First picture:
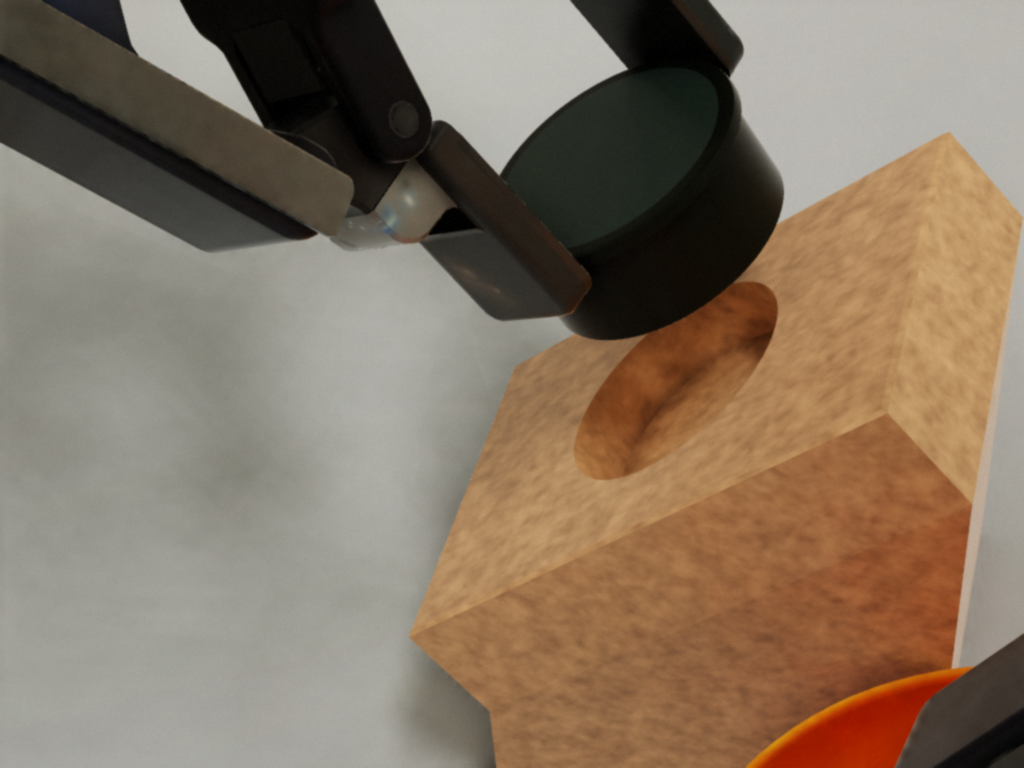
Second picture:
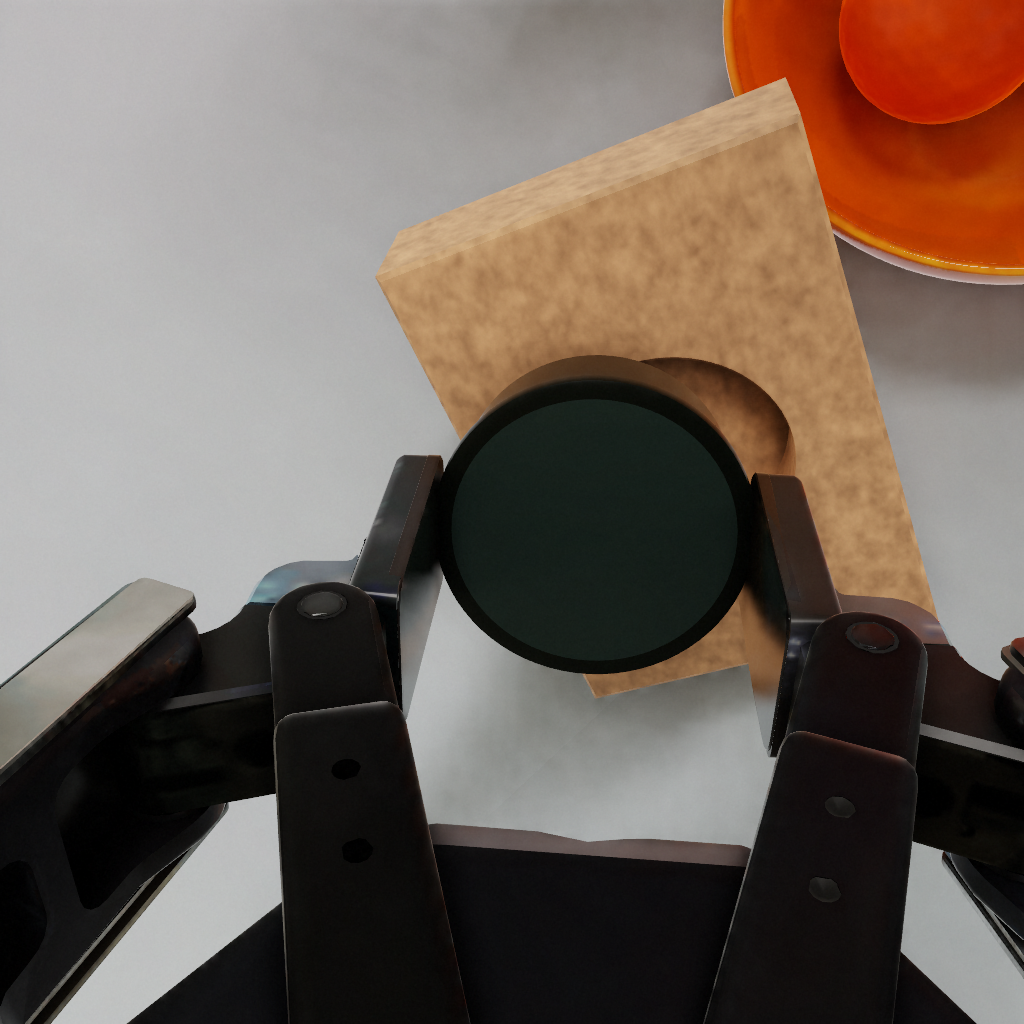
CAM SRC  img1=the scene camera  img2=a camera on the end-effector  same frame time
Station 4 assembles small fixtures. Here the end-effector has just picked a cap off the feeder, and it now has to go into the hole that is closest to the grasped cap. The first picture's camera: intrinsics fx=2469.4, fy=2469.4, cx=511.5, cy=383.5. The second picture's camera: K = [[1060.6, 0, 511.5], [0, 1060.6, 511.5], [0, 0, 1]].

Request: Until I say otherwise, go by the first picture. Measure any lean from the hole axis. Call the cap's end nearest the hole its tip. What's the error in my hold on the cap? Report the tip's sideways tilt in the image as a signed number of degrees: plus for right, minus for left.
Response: -6°
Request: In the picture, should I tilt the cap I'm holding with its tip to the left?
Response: No
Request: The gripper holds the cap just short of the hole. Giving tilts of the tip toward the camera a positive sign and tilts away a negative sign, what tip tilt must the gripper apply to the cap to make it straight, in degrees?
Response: +11°
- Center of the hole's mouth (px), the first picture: [673, 379]
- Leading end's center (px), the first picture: [667, 242]
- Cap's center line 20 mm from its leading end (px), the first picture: [606, 157]
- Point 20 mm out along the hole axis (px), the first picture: [596, 299]
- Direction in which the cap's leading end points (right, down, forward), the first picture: [0.53, 0.65, 0.54]
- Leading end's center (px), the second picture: [595, 486]
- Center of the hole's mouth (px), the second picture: [669, 468]
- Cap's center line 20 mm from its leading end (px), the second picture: [592, 536]
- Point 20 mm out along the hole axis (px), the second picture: [670, 534]
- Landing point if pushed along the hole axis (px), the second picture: [600, 427]
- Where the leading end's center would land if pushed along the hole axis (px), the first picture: [738, 318]
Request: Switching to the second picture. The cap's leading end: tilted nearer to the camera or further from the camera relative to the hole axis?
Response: Further
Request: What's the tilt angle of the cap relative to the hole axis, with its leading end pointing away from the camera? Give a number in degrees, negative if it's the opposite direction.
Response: 13
